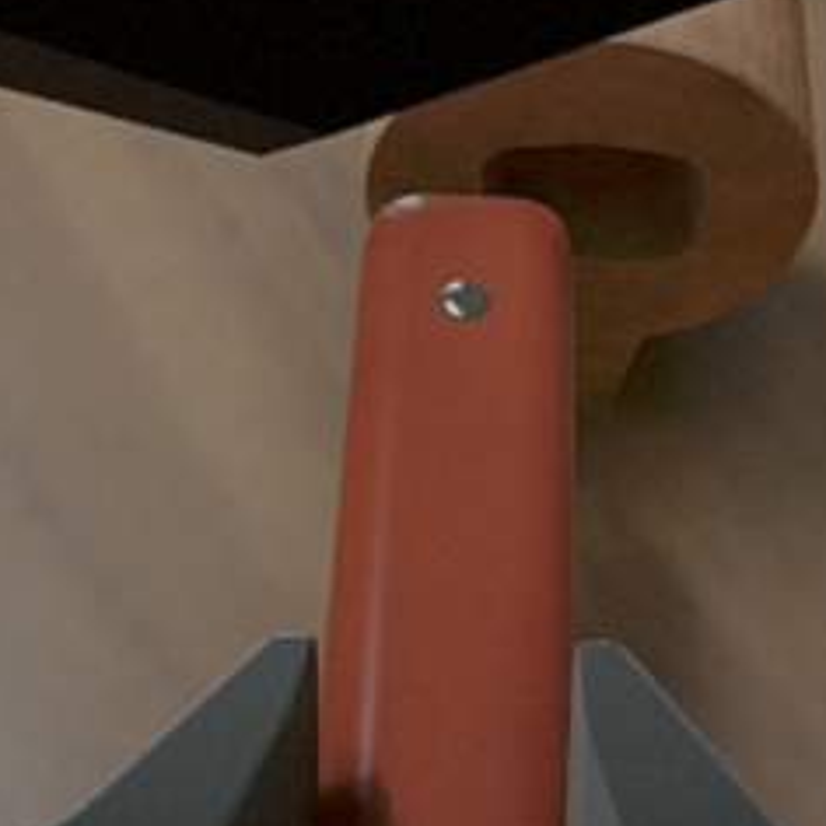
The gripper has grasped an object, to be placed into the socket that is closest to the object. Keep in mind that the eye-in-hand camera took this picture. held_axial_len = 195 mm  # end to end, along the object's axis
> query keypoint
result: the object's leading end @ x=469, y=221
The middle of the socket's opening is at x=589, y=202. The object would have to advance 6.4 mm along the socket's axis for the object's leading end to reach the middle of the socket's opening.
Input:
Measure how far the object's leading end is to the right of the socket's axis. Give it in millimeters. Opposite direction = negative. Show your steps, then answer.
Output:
Leading end at x=469, y=221, socket at x=589, y=202
Gap along the axis ≈ 6.4 mm
Pushed straight in, it lands at x=473, y=165
Its miss has a component of 117.8 px to the left
Scale that way ≈ 11.56 px/mm
Offset = 117.8 / 11.56 = 10.2 mm
So: -10.2
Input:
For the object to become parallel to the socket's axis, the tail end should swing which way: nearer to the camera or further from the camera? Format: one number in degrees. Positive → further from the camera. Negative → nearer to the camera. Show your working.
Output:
Leading end at x=469, y=221
30 mm back along its center line: x=455, y=514
If it were straight, that would be at x=448, y=528
The difference has a component of 13.1 px nearer to the camera
At about 7.63 px/mm, that's 13.1 / 7.63 = 1.7 mm
Its tail end leans asin(1.7 / 30) = 3° that way, so its leading end points further from the camera
So: 3
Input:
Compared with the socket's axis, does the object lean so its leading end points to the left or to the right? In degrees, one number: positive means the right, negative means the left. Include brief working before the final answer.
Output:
Leading end at x=469, y=221
30 mm back along its center line: x=455, y=514
If it were straight, that would be at x=448, y=528
The difference has a component of 7.5 px to the right
At about 13.67 px/mm, that's 7.5 / 13.67 = 0.5 mm
Its tail end leans asin(0.5 / 30) = 1° that way, so its leading end points to the left
So: -1
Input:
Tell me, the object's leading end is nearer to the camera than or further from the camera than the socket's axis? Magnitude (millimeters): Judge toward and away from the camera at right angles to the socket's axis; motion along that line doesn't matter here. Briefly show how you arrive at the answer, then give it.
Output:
Leading end at x=469, y=221, socket at x=589, y=202
Gap along the axis ≈ 6.4 mm
Pushed straight in, it lands at x=473, y=165
Its miss has a component of 32.0 px nearer to the camera
Scale that way ≈ 7.81 px/mm
Offset = 32.0 / 7.81 = 4.1 mm
So: 4.1 mm nearer
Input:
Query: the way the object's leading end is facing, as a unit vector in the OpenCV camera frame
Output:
[0.01, -0.67, 0.74]
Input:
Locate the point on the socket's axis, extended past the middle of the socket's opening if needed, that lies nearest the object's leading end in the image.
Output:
x=588, y=258
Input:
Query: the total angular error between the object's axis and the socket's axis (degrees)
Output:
3
